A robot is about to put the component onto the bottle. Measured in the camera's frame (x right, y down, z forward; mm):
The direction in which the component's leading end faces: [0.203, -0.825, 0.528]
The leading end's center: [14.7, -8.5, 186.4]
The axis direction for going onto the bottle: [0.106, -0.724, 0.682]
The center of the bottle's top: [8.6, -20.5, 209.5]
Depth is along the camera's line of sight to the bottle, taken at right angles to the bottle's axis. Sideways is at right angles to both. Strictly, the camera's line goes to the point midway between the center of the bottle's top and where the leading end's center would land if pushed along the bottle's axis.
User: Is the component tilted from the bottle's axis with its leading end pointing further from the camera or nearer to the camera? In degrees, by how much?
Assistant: Nearer, 10.7 degrees
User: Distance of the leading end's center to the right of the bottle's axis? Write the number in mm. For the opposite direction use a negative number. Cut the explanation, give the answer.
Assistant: 8
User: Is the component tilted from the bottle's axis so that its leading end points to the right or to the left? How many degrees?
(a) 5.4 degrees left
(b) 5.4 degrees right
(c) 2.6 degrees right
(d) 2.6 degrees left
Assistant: b
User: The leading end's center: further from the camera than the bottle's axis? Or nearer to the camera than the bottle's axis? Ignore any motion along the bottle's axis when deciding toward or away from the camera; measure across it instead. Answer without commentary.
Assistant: Nearer
